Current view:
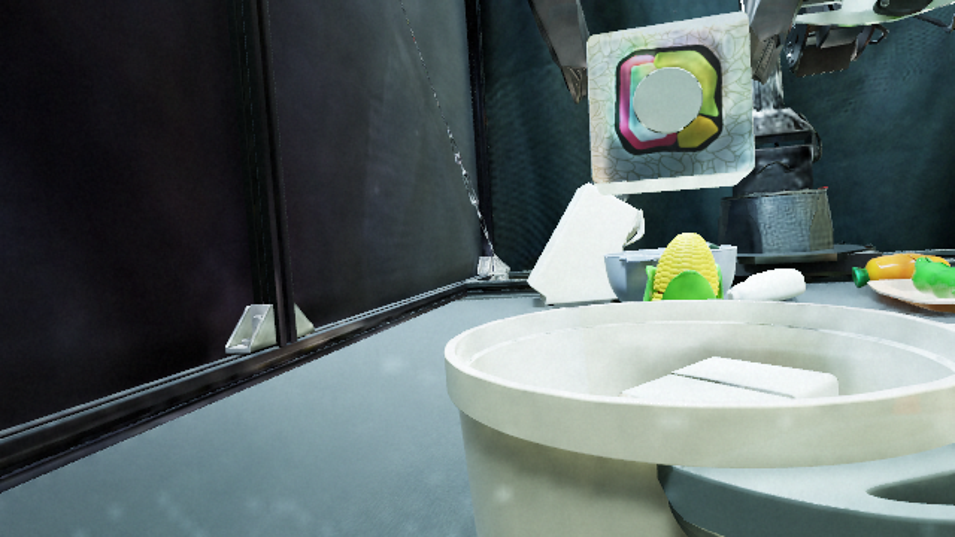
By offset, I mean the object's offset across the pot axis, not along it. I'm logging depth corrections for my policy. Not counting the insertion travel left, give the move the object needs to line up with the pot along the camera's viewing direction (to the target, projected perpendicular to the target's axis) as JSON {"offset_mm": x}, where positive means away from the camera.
{"offset_mm": -7}

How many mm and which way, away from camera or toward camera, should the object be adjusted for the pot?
7 mm toward the camera.

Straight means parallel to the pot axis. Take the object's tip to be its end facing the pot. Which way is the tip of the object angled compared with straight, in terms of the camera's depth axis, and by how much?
Toward the camera, 5°
